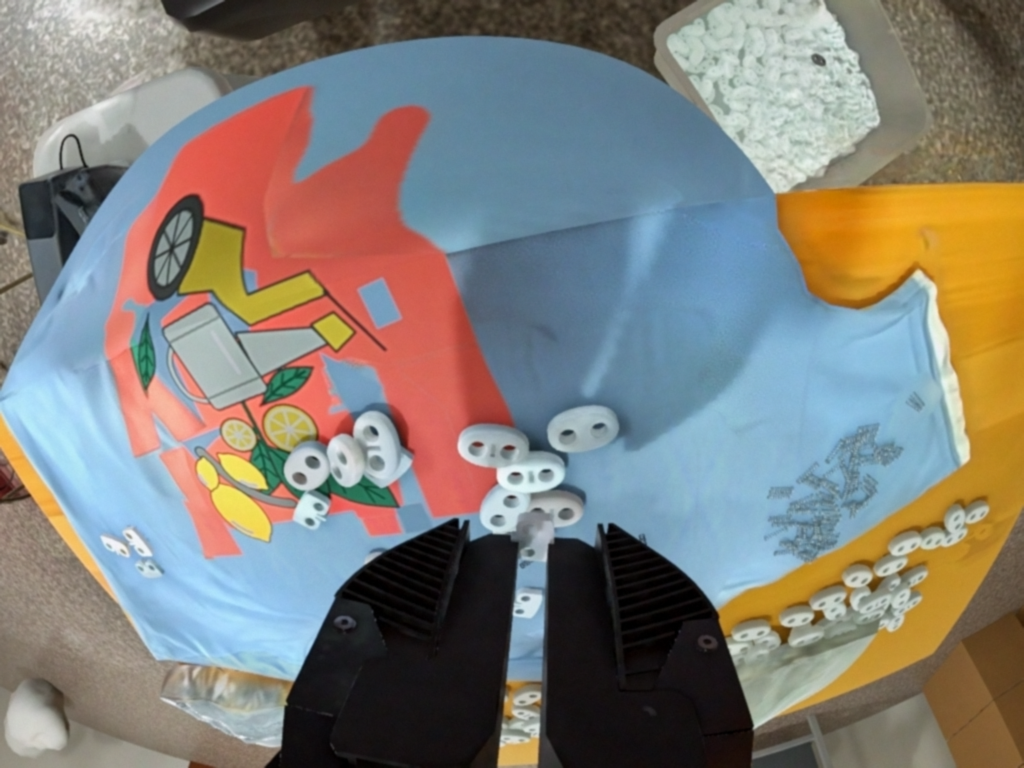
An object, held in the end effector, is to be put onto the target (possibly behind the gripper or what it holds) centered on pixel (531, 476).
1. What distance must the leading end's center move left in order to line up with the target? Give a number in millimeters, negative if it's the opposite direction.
-0.4
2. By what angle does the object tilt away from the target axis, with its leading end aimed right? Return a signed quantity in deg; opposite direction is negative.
+4.4
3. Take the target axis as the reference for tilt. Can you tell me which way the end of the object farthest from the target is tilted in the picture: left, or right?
Left
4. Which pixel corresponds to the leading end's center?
x=532, y=533
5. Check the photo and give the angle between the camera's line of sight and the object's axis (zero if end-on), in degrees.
48.2 deg
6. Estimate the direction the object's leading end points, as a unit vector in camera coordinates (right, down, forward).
[0.07, -0.52, 0.85]
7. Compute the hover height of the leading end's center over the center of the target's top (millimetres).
25.6 mm
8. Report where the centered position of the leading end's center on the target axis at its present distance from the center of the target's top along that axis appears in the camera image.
x=534, y=532
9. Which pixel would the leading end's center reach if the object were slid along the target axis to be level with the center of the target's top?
x=530, y=477
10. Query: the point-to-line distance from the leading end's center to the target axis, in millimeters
0.4 mm
